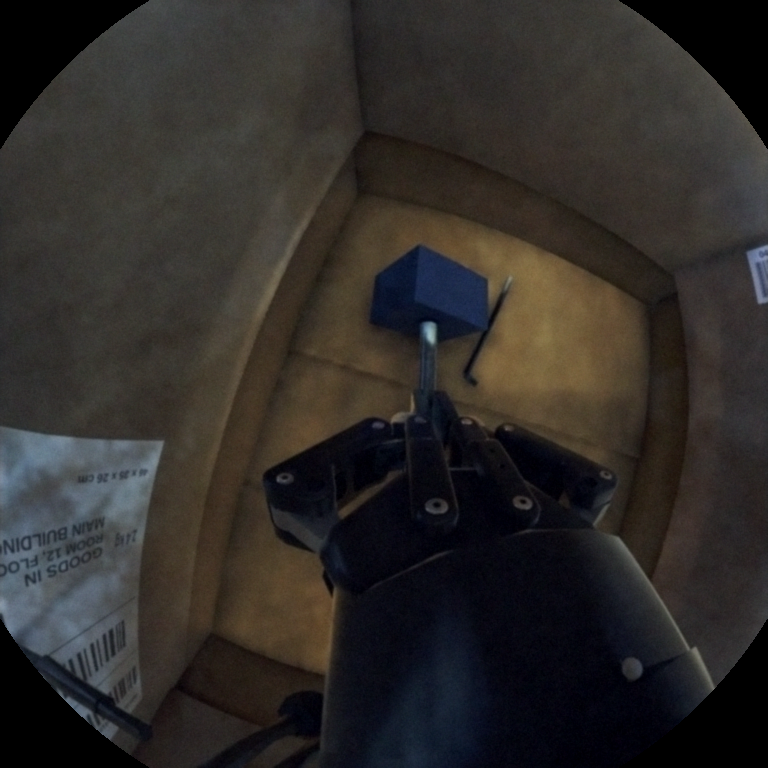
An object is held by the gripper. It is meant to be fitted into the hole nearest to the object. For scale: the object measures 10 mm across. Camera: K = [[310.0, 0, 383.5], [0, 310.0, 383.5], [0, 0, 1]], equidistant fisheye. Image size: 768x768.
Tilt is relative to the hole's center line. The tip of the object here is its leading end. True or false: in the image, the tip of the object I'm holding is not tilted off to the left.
False
